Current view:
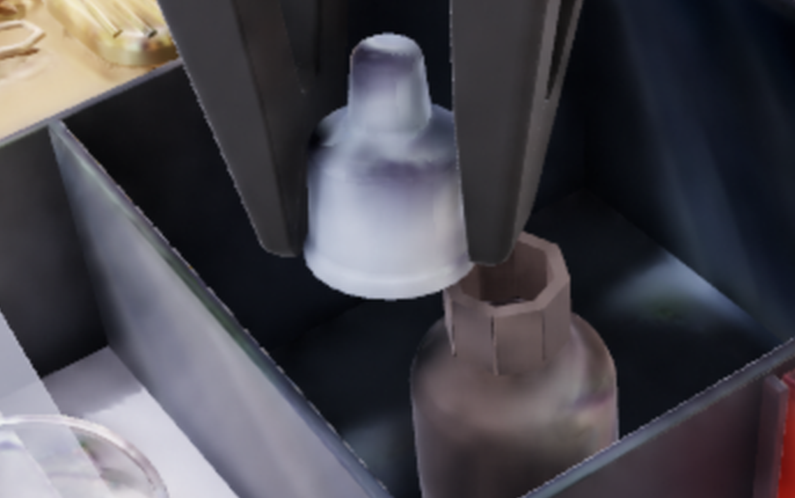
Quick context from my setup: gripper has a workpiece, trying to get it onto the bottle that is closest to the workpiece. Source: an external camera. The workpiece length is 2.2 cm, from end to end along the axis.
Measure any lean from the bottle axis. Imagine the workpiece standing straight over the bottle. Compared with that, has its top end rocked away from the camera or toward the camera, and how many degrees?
Away from the camera, 11 degrees.

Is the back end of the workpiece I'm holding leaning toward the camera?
No.

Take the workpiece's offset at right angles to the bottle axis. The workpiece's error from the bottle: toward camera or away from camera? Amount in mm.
Toward camera, 3 mm.

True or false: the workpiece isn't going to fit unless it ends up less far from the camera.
False

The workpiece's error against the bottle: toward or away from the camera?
Toward

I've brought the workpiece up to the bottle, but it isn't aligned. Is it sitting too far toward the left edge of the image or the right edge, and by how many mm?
The left edge, 11 mm

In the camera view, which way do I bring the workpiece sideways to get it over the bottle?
To the right

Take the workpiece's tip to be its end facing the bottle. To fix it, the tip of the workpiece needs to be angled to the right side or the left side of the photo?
It needs to be angled to the right side.

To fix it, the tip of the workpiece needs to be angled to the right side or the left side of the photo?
It needs to be angled to the right side.

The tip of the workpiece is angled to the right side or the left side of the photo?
It is angled to the left side.
